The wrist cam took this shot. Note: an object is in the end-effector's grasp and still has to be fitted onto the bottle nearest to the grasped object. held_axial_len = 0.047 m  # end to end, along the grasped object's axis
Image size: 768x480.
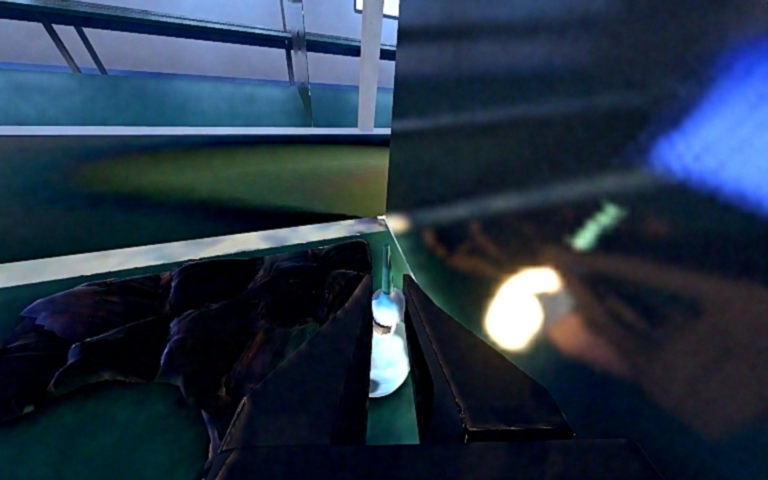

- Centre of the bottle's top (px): (383, 316)
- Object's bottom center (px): (388, 311)
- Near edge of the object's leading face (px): (385, 326)
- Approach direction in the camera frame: [-0.12, 0.73, 0.67]
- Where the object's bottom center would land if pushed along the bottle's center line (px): (387, 316)
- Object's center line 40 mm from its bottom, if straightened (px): (402, 256)

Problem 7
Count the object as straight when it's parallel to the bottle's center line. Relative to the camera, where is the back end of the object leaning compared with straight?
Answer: Toward the camera

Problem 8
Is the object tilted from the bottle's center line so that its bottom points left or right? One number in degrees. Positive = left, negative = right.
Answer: -8

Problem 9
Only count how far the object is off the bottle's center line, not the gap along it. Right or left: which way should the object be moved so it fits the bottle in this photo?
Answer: left
